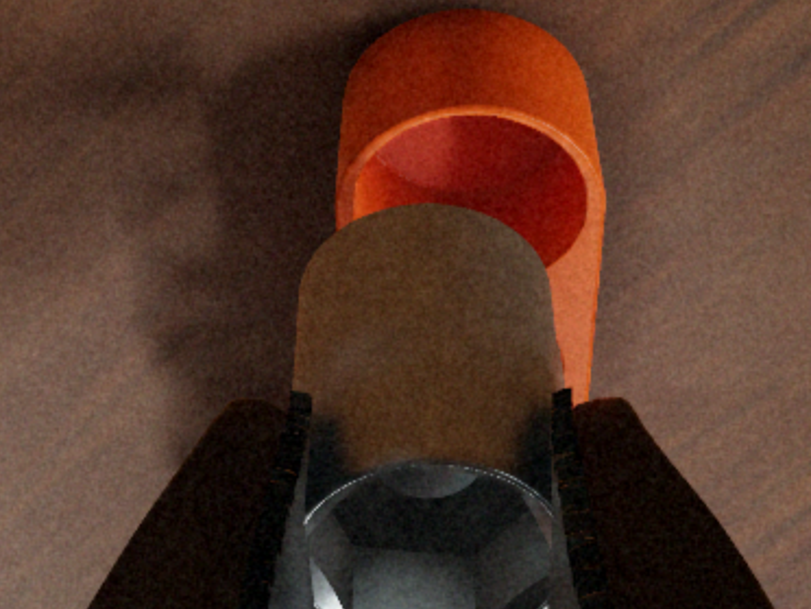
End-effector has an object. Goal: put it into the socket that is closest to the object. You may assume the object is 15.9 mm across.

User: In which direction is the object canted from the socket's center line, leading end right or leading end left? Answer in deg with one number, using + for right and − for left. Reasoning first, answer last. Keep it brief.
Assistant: Leading end at (424, 295)
20 mm back along its center line: (432, 552)
If it were straight, that would be at (428, 563)
The difference has a component of 4.8 px right
At about 18.67 px/mm, that's 4.8 / 18.67 = 0.3 mm
Its tail end leans asin(0.3 / 20) = 1° that way, so its leading end points left
Final answer: -1
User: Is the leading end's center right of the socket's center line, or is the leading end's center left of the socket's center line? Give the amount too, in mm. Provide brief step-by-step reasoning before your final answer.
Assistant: Leading end at (424, 295), socket at (469, 206)
Gap along the axis ≈ 11.5 mm
Pushed straight in, it lands at (423, 174)
Its miss has a component of 45.9 px left
Scale that way ≈ 14.58 px/mm
Offset = 45.9 / 14.58 = 3.1 mm
Final answer: Left, 3.1 mm
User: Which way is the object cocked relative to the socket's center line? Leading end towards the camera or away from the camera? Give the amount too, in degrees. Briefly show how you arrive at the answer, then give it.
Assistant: If it were straight, the object would be seen about 45° from end-on
It's seen about 42° from end-on
Its tail end leans 45 - 42 = 3° towards the camera, so its leading end points away from the camera
Final answer: Away, 3°
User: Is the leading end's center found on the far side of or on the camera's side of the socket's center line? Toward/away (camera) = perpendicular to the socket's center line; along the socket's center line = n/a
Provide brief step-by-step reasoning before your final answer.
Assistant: Leading end at (424, 295), socket at (469, 206)
Gap along the axis ≈ 11.5 mm
Pushed straight in, it lands at (423, 174)
Its miss has a component of 32.9 px towards the camera
Scale that way ≈ 10.95 px/mm
Offset = 32.9 / 10.95 = 3.0 mm
Final answer: Camera's side
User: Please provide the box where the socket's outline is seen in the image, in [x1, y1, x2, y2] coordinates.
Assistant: [354, 118, 585, 288]
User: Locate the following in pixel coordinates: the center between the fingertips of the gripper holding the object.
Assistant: (431, 492)
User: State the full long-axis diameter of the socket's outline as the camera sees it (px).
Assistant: 231 px
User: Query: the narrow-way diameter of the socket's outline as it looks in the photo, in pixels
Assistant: 171 px
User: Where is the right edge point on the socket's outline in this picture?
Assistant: (586, 203)
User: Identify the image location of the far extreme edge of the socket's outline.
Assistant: (471, 289)
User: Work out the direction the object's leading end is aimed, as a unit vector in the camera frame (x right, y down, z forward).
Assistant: [0.00, -0.54, 0.84]
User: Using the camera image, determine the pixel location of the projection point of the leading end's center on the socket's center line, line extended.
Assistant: (475, 328)
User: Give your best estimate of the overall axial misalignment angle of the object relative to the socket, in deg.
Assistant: 3°
